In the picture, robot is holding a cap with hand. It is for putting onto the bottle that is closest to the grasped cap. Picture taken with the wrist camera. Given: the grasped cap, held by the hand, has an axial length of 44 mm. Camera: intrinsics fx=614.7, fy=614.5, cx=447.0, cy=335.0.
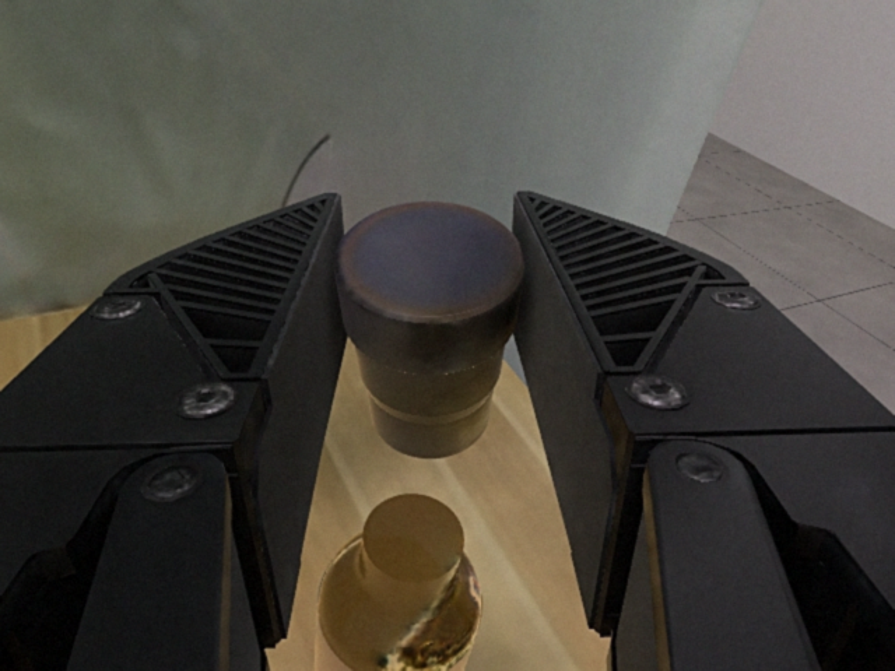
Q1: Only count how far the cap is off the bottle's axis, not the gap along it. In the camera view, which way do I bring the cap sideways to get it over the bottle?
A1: To the right
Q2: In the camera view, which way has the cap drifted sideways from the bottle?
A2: To the left
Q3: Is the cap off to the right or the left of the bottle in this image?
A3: The left
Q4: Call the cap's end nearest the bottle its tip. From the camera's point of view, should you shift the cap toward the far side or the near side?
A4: The near side
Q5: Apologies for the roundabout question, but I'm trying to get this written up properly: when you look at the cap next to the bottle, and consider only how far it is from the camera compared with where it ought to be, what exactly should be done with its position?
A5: Move it closer to the camera
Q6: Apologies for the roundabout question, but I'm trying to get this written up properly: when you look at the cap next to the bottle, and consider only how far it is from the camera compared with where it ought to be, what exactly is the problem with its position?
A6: It's too far from the camera
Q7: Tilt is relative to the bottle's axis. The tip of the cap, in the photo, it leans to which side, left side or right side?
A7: right
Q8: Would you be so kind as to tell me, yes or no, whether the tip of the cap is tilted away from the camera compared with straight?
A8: Yes
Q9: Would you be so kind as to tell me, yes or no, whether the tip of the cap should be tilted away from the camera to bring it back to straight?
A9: No
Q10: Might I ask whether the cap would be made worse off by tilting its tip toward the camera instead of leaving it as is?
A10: No
